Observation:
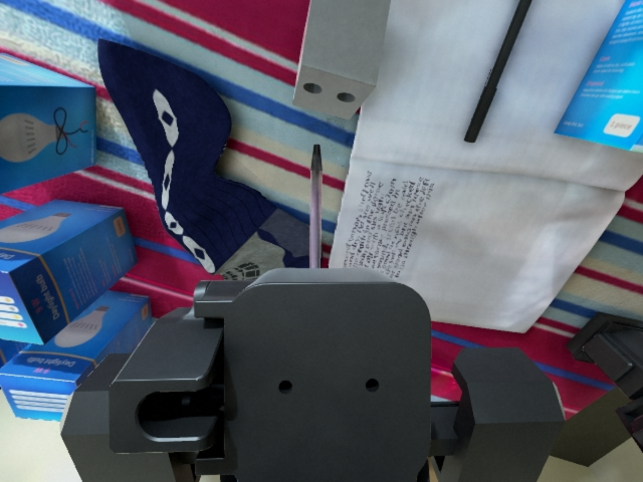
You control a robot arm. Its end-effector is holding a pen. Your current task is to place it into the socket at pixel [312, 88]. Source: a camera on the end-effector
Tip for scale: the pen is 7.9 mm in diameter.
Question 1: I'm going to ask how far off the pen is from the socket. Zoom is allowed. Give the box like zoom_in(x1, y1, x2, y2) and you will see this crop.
zoom_in(240, 60, 400, 220)
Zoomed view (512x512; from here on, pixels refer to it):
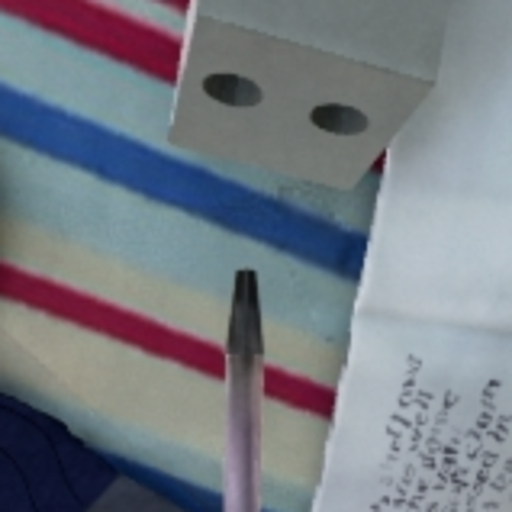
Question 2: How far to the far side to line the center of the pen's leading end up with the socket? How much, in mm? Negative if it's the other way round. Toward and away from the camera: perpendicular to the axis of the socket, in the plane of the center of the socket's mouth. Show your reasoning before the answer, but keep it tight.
Leading end at (246, 265), socket at (232, 90)
Gap along the axis ≈ 29.3 mm
Pushed straight in, it lands at (270, 115)
Its miss has a component of 16.2 px to the far side
Scale that way ≈ 2.62 px/mm
Offset = 16.2 / 2.62 = 6.2 mm
So: -6.2
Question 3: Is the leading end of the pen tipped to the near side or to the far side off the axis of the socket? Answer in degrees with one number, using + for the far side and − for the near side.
-9
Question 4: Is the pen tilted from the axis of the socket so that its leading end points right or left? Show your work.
Leading end at (246, 265)
30 mm back along its center line: (243, 421)
If it were straight, that would be at (221, 417)
The difference has a component of 23.7 px right
At about 5.02 px/mm, that's 23.7 / 5.02 = 4.7 mm
Its back end leans asin(4.7 / 30) = 9° that way, so its leading end points left
So: Left
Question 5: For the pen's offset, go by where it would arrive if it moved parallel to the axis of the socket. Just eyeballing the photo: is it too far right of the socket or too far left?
It's too far right.
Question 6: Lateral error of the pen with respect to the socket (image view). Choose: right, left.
Right
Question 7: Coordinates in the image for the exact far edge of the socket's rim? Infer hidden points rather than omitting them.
(230, 105)
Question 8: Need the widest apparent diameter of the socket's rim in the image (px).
63
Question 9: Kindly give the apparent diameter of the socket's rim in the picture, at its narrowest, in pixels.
31
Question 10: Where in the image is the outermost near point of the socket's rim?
(234, 74)
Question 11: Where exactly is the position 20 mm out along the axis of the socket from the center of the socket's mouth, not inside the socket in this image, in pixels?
(215, 197)
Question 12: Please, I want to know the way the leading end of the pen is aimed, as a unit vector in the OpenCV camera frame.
[0.02, -0.98, -0.20]
